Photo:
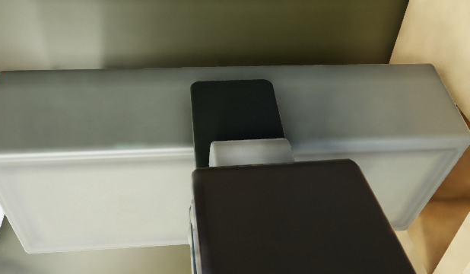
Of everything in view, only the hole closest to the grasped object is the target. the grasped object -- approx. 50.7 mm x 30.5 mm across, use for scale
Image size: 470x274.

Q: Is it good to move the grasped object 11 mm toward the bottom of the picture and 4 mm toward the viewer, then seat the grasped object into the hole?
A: Not yet. Turn the grasped object 9 degrees anticlockwise, as seen from its back end. Then make that move, and guide it straight in.
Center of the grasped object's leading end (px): (420, 151)
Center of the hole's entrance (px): (435, 185)
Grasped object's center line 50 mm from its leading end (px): (267, 158)
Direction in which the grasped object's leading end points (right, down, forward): [0.99, -0.03, 0.12]
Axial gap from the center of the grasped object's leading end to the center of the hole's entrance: 2 mm
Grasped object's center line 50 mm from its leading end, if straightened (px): (268, 157)
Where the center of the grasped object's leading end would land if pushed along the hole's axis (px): (425, 151)
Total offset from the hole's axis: 12 mm
